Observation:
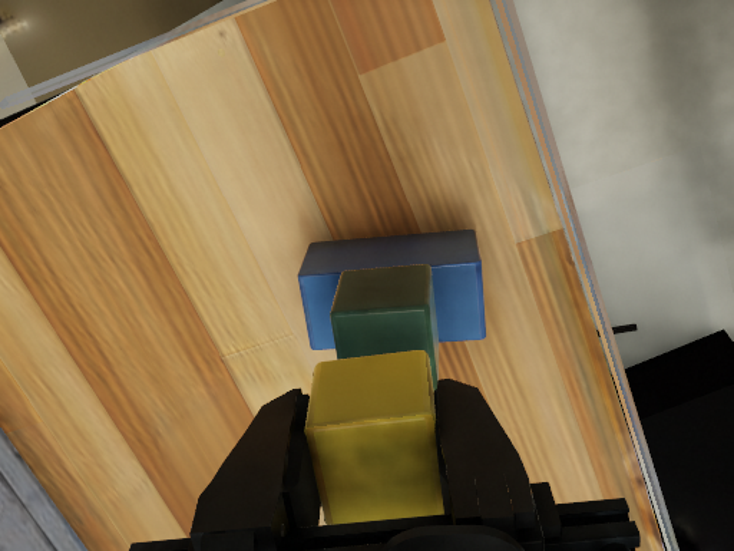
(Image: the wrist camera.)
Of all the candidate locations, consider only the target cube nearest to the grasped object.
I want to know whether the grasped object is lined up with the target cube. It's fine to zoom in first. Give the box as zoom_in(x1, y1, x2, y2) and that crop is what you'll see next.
zoom_in(230, 210, 530, 510)
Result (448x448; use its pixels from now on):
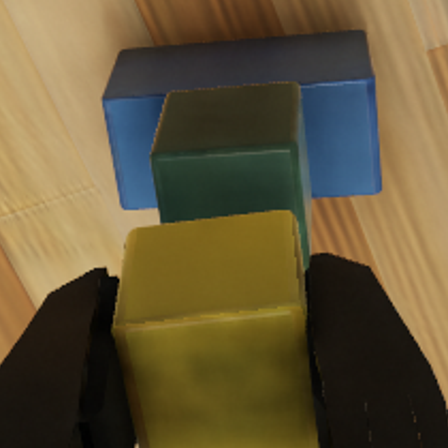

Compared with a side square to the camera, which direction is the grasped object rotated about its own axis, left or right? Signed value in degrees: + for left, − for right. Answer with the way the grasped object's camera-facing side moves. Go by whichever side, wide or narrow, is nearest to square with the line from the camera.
8.7

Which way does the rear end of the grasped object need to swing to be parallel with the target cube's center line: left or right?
Left

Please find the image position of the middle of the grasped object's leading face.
(222, 288)

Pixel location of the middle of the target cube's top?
(231, 217)

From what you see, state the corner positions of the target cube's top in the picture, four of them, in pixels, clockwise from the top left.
(147, 155), (297, 143), (311, 277), (169, 286)

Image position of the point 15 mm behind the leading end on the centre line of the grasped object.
(221, 340)

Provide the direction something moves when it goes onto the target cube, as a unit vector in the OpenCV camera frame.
[0.08, -0.43, 0.90]

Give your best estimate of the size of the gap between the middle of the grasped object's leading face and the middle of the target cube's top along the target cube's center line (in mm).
23.7

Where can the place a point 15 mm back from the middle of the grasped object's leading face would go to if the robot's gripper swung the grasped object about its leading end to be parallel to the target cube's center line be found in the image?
(215, 341)

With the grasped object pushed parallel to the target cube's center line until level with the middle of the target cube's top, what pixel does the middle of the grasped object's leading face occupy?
(230, 218)
